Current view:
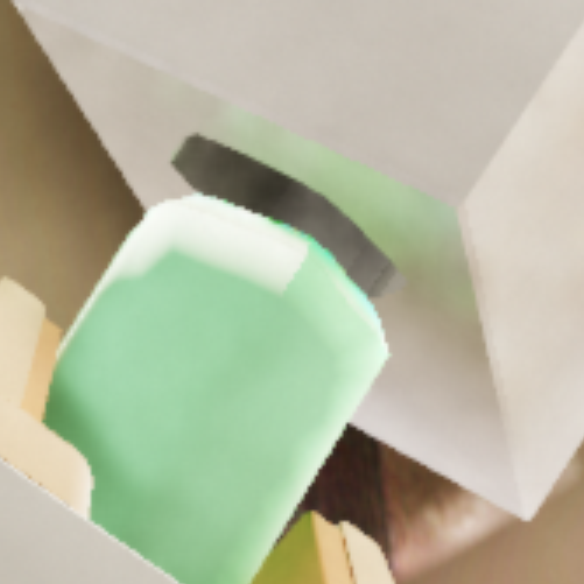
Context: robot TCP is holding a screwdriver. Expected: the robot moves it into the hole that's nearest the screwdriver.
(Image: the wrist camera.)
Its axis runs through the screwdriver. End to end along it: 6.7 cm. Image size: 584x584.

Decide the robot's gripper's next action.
Tilt the screwdriver's back end 11 degrees away from the camera, pivoting on its leading end. Shift the screwdriver 1.4 mm left and 9.1 mm away from the camera. Then push it straight in.
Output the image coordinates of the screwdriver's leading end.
[272, 265]
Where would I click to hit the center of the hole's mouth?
[284, 220]
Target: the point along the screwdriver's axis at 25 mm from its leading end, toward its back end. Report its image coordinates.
[118, 513]
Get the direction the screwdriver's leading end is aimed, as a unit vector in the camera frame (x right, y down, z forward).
[0.53, -0.82, 0.23]
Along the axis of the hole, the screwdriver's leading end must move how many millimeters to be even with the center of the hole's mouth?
6.2 mm
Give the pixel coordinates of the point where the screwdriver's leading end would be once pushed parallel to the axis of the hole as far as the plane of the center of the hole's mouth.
[314, 204]
